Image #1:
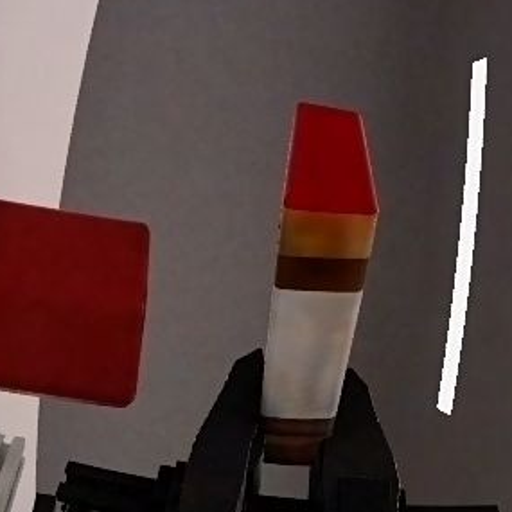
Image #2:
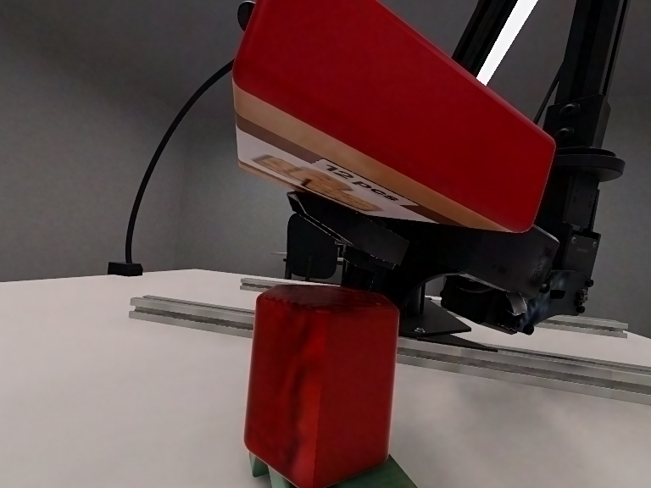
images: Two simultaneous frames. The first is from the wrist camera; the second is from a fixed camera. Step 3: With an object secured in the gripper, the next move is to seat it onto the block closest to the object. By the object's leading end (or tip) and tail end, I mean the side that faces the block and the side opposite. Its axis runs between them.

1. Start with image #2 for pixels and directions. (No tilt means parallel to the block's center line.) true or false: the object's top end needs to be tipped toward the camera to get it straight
false

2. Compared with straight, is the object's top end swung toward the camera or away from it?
The top end is swung toward the camera.

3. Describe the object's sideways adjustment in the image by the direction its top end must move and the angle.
Left, 16°

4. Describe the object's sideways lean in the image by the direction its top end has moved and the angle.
Right, 16°

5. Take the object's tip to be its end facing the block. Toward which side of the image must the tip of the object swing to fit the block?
Right

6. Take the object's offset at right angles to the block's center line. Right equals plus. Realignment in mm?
2.8 mm

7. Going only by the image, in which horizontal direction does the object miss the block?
Leftward

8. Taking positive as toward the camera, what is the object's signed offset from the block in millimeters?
+10.1 mm
